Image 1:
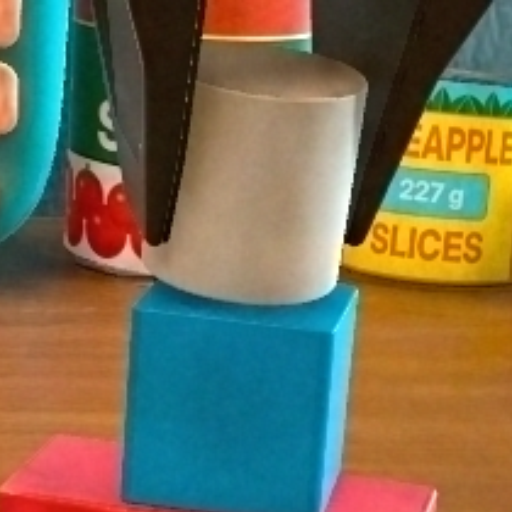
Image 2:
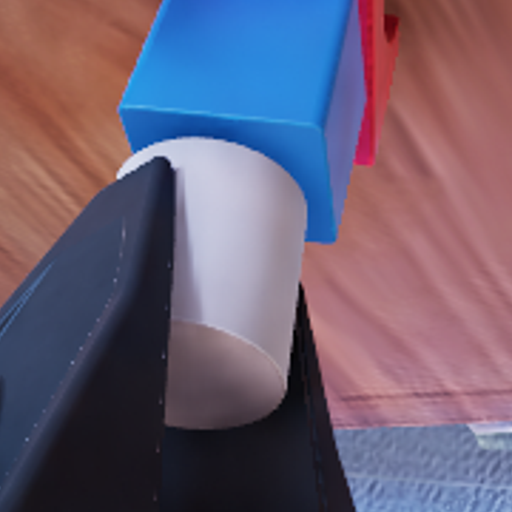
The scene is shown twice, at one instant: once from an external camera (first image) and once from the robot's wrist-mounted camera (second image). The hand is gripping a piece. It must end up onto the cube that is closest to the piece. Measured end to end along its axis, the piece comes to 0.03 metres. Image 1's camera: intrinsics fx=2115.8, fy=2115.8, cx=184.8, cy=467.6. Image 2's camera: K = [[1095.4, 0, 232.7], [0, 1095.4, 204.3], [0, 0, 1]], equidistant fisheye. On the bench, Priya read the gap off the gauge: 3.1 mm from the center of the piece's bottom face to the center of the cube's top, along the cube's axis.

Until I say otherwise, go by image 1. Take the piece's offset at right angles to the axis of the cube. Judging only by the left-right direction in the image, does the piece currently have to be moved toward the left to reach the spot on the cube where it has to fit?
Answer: No
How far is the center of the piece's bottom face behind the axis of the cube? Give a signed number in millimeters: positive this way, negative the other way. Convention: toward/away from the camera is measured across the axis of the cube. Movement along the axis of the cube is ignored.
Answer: 3.0
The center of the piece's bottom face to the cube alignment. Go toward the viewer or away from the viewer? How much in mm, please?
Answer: 3.0 mm toward
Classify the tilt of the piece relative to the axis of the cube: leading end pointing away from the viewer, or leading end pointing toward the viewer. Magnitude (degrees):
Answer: 7° away
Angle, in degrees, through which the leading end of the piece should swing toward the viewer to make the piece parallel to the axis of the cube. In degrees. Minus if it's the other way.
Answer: 7
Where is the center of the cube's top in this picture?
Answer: (248, 296)
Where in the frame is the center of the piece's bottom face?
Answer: (238, 269)
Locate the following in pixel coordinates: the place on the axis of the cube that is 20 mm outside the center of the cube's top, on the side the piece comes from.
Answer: (259, 158)
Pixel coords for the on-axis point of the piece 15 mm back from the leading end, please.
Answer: (252, 170)
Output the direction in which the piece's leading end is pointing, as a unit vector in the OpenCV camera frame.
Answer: [-0.12, 0.90, 0.43]
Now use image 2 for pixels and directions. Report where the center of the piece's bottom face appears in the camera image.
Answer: (210, 203)
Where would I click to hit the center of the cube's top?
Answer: (231, 179)
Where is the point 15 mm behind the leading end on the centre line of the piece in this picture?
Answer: (194, 286)
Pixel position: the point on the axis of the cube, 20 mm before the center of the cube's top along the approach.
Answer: (196, 295)
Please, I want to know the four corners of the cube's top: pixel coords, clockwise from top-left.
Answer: (114, 105), (324, 126), (338, 247), (155, 223)
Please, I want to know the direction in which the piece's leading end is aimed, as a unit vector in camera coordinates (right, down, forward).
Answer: [0.14, -0.77, 0.63]
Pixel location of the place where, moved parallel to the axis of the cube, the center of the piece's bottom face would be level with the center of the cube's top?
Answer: (215, 186)
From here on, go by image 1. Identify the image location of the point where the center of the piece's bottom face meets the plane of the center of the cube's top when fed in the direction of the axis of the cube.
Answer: (236, 290)
